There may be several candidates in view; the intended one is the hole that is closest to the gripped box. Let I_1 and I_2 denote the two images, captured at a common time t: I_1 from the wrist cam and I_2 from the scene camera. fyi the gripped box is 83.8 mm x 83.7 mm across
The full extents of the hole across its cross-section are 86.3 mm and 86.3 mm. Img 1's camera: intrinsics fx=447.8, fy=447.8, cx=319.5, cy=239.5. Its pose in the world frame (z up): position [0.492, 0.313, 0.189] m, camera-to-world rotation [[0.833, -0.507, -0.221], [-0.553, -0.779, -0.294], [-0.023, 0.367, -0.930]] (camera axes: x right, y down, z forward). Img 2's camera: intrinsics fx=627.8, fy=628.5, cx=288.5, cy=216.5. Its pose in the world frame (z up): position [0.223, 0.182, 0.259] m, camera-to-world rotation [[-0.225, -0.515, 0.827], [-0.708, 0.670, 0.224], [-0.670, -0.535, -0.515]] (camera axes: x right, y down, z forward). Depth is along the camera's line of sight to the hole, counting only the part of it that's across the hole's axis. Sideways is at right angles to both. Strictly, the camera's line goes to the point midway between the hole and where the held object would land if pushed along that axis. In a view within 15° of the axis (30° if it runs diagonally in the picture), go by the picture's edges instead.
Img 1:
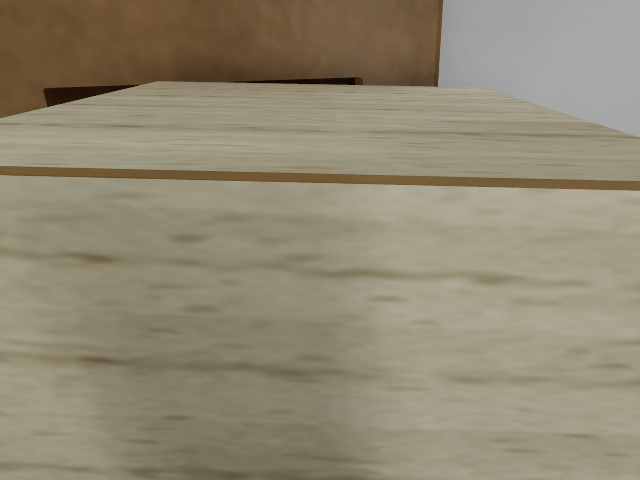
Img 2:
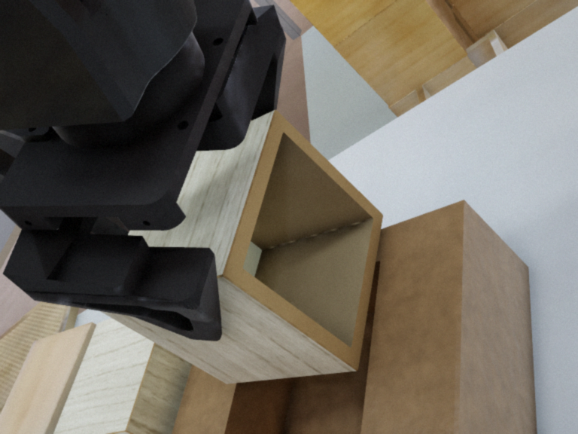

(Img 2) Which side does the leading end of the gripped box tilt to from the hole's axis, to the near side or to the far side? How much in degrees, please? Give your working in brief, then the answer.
If it were straight, the gripped box would be seen about 53° from end-on
It's seen about 51° from end-on
Its rear end leans 53 - 51 = 2° to the near side, so its leading end points to the far side
Answer: Far side, 2°
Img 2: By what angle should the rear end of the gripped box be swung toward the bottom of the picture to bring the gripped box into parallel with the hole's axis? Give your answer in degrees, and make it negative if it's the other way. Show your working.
Leading end at [304, 300]
50 mm back along its center line: [237, 249]
If it were straight, that would be at [234, 250]
The difference has a component of 2.1 px toward the top of the picture
At about 2.15 px/mm, that's 2.1 / 2.15 = 1.0 mm
Its rear end leans asin(1.0 / 50) = 1° that way, so its leading end points toward the bottom of the picture
Answer: +1
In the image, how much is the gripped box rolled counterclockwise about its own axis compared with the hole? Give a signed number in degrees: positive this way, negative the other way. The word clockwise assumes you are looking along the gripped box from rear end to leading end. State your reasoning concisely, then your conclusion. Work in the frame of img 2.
Across its leading end, its midline runs from [286, 378] to [319, 232]
Matched to the hole, that would run from [290, 378] to [316, 233]
So it's rolled about 3° clockwise
Answer: -3
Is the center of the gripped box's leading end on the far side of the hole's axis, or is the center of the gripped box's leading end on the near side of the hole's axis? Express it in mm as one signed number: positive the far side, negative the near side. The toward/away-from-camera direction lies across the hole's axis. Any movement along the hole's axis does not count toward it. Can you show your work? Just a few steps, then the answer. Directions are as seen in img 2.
Img 2: leading end at [304, 300], hole at [299, 357]
Img 1: leading end at [317, 235], hole at [219, 233]
Let g be the gap along the axis, d the offset away from img 2's camera, and s the offset downward in img 2
s ≈ -24.6 mm
In img 2 it looks 12.7 mm out along the axis: 0.78 g + 0.63 d + 0.03 s = 12.7
In img 1 it looks -14.8 mm out along the axis: 0.42 g - 0.91 d + 0.04 s = -14.8
Solving: g = 3.6 mm, d = 16.9 mm
Answer: +16.9
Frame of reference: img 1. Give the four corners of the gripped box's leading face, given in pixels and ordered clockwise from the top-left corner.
[156, 80], [485, 87], [443, 355], [189, 347]
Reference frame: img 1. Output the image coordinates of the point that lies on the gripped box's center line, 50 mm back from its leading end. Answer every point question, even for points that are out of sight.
[308, 339]
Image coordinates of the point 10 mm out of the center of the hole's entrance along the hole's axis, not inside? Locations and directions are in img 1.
[211, 246]
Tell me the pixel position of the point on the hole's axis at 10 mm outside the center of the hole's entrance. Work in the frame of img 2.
[285, 348]
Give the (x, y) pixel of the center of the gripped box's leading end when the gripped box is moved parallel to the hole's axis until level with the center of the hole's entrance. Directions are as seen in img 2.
[309, 303]
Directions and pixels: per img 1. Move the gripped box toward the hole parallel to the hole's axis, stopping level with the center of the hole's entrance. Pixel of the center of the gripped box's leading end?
[317, 230]
